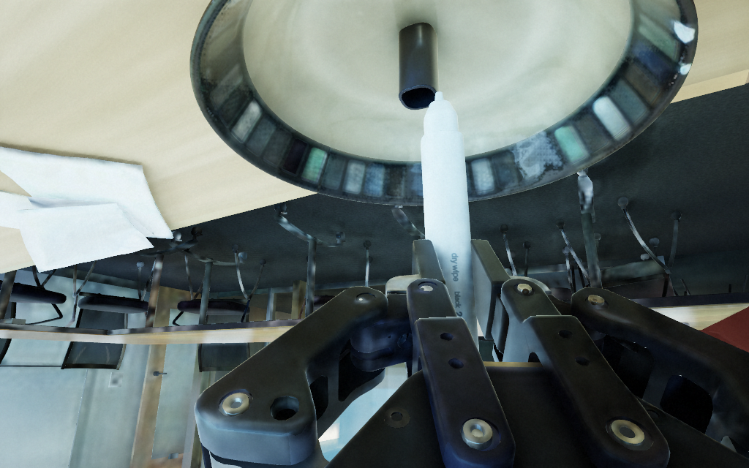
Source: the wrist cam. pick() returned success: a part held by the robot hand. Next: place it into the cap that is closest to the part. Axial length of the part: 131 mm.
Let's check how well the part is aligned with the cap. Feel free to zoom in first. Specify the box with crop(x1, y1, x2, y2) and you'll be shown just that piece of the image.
crop(380, 30, 520, 170)
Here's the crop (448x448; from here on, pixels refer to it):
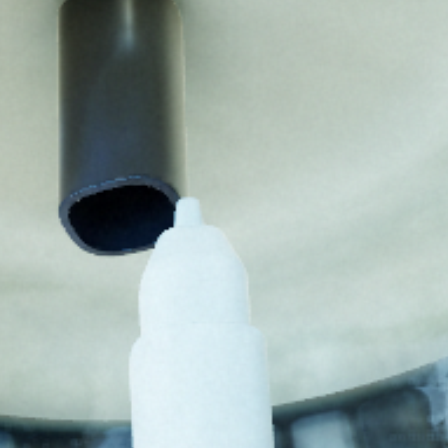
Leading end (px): (187, 201)
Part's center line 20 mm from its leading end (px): (194, 324)
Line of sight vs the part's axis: 54°
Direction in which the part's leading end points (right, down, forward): [0.00, -0.95, 0.32]
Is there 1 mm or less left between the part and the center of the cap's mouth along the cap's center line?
Yes
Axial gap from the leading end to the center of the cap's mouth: 0 mm
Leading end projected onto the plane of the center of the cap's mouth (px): (187, 198)
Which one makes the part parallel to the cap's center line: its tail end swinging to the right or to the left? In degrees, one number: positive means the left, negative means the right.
1
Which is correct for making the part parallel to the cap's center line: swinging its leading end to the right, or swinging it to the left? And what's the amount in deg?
1° right
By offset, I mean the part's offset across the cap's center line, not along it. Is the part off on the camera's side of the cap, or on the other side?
the camera's side
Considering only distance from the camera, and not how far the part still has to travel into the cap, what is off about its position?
It is too close to the camera
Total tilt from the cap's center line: 1°
